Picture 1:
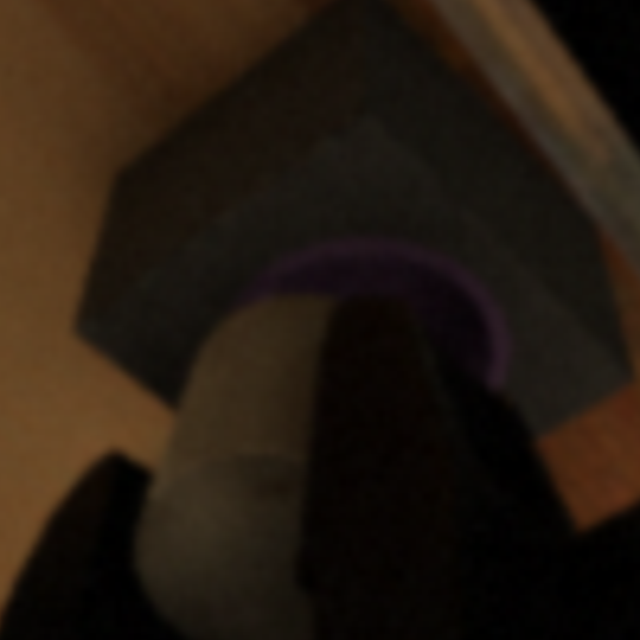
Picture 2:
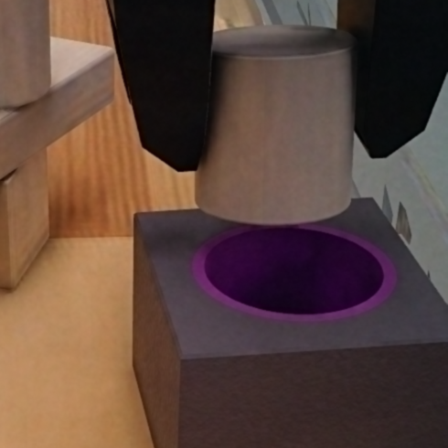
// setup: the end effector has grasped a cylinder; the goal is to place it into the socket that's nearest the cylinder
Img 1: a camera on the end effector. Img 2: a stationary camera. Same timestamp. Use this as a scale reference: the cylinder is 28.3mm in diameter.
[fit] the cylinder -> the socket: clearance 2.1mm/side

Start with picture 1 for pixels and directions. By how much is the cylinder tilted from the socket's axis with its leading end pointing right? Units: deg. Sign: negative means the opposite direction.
+5.8
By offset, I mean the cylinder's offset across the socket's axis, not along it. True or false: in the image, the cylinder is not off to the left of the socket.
False
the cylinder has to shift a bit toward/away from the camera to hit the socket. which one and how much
away, 3.0 mm
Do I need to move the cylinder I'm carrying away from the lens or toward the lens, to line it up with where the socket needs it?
I need to move it away from the lens.
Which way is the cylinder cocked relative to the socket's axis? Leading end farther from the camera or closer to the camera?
Farther
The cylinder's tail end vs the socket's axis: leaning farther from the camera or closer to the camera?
Closer
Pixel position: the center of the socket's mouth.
(365, 356)
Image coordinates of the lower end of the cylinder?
(310, 393)
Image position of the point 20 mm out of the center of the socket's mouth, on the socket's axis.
(366, 467)
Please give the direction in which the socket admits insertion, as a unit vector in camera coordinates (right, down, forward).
[0.00, -0.55, 0.84]
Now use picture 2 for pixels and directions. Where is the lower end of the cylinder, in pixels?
(271, 201)
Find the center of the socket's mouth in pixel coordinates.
(292, 268)
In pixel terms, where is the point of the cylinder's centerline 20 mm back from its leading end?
(274, 96)
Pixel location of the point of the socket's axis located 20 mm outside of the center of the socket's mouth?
(300, 170)
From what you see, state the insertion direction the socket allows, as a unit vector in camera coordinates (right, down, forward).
[0.05, 0.87, 0.50]
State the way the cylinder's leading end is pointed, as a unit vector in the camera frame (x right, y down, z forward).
[0.06, 0.93, 0.36]
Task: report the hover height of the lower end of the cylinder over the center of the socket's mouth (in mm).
10.8
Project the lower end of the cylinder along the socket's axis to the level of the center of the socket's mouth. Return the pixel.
(268, 252)
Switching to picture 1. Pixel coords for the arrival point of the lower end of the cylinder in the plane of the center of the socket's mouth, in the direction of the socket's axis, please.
(312, 336)
